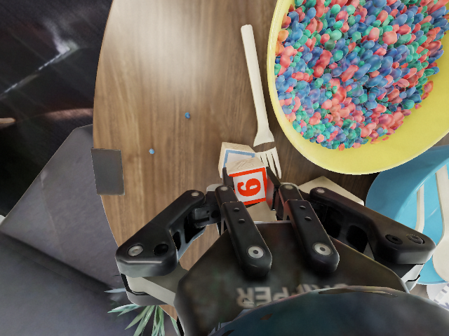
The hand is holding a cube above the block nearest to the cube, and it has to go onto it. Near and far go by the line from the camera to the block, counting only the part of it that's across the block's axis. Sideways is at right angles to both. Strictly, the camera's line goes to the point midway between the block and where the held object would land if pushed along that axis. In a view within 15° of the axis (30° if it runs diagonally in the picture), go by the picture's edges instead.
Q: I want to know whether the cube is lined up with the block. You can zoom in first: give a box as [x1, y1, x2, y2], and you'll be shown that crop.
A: [200, 130, 300, 230]
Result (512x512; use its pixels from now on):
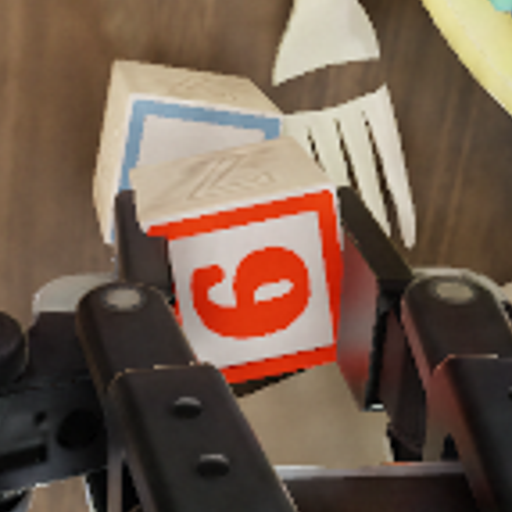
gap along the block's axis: 7.7 mm
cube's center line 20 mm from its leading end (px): [242, 269]
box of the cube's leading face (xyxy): [125, 133, 316, 319]
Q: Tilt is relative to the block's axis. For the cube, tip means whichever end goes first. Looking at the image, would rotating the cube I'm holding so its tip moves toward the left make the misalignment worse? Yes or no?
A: No
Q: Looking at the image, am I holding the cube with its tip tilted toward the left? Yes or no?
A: No
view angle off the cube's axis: 22°
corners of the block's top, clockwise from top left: [133, 98], [284, 118], [252, 260], [108, 244]
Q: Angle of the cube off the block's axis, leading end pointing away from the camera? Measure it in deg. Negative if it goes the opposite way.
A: 4
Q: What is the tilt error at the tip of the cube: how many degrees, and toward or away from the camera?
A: 4° away from the camera
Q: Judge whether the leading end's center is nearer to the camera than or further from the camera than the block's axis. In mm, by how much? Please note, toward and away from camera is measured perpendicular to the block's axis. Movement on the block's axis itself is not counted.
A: 7.5 mm further
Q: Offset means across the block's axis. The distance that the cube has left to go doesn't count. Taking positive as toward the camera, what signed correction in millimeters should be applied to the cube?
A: +7.5 mm
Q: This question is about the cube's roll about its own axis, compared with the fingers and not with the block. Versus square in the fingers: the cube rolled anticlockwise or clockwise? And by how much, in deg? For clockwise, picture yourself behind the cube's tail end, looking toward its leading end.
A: 11° anticlockwise
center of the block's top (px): [195, 182]
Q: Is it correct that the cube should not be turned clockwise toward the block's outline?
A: No
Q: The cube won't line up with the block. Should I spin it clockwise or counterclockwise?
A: Spin it 20° clockwise.
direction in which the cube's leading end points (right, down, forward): [-0.06, -0.30, 0.95]
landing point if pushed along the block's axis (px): [214, 213]
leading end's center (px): [223, 228]
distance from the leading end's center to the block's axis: 7.5 mm
